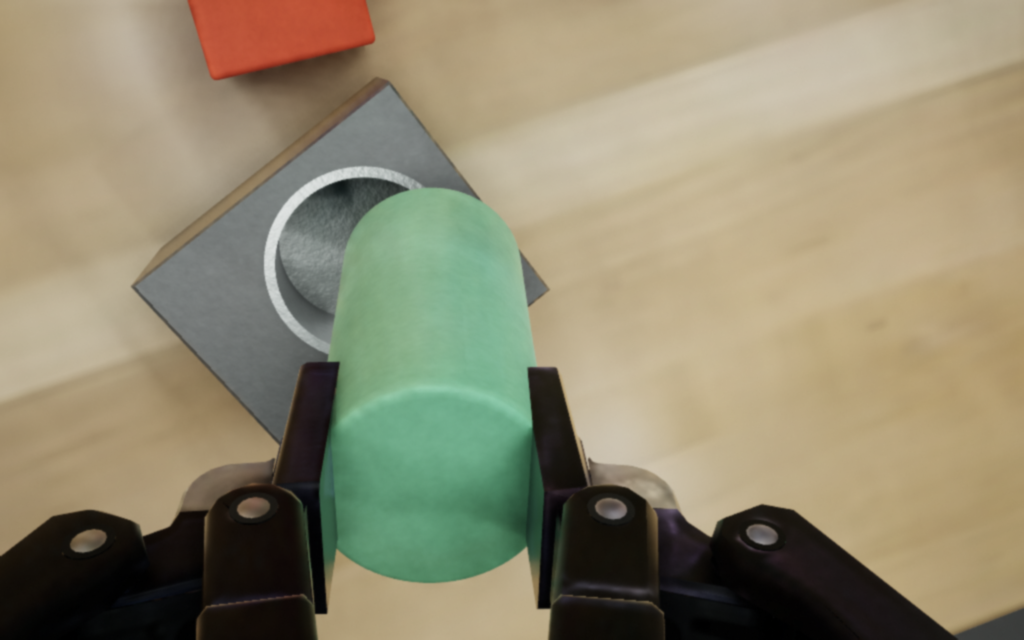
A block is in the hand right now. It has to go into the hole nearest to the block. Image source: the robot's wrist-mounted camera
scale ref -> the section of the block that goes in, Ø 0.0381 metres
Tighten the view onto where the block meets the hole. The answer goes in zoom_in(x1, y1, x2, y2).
zoom_in(170, 20, 640, 490)
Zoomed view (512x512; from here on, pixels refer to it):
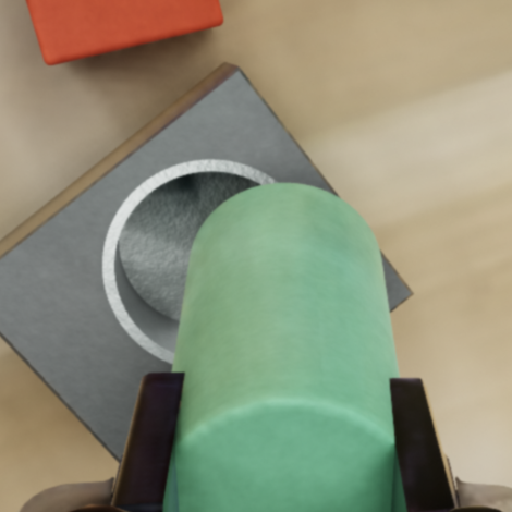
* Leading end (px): [286, 269]
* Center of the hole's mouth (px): [213, 267]
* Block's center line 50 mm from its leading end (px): [285, 415]
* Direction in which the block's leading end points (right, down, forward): [-0.06, -0.51, 0.86]
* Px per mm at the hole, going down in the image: 4.9
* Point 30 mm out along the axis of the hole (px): [221, 301]
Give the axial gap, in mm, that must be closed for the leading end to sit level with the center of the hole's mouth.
Can't tell exactly when looking along the axis: probably 0 to 10 mm. A look from the side would settle it.
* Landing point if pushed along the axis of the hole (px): [282, 262]
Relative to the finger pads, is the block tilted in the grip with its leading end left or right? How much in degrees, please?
0 deg
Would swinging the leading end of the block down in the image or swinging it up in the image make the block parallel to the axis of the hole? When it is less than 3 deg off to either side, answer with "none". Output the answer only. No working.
Down
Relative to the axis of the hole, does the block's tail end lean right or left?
Left
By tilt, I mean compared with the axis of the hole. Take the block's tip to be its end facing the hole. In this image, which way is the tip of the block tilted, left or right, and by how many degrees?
Right, 7 degrees
